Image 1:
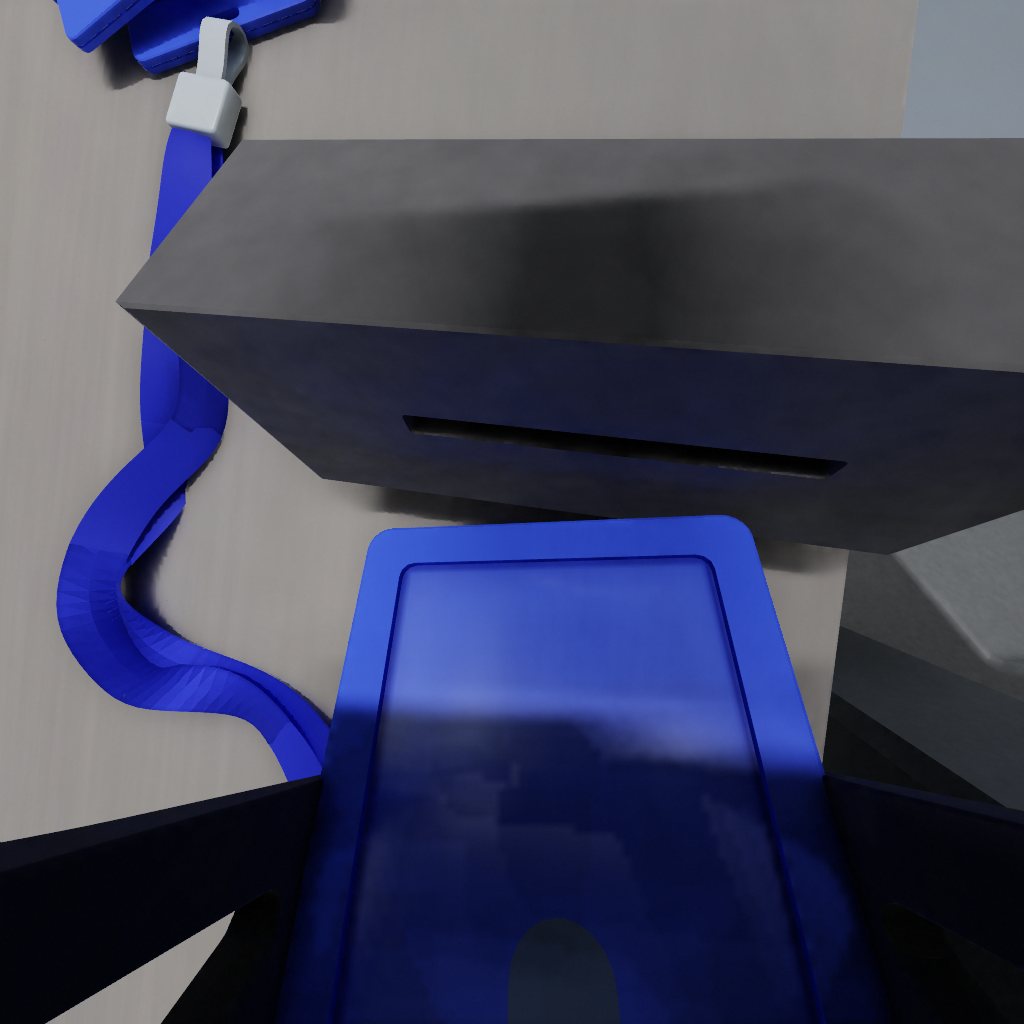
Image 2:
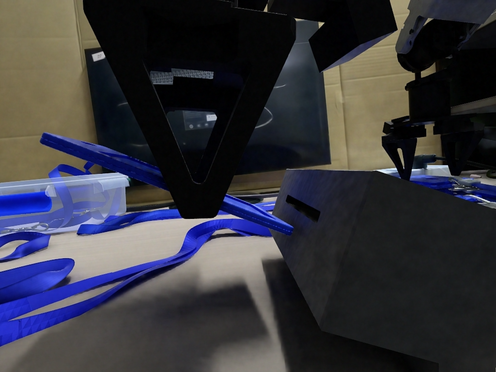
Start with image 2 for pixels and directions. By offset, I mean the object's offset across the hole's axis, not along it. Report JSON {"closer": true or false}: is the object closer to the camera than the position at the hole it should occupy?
{"closer": false}
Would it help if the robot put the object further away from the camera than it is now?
No
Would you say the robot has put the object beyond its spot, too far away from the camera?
Yes
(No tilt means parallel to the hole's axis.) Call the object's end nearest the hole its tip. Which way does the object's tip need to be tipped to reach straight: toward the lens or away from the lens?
Toward the lens, by 10°.
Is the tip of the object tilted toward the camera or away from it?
away
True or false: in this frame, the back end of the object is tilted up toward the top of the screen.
True
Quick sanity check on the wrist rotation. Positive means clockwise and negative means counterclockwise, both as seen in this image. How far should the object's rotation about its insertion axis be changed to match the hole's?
3°
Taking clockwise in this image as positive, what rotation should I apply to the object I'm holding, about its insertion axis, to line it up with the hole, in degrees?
+3°
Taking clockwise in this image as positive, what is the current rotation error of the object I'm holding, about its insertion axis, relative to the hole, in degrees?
-3°
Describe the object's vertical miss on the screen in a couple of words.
Too far down
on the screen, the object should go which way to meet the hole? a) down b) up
b
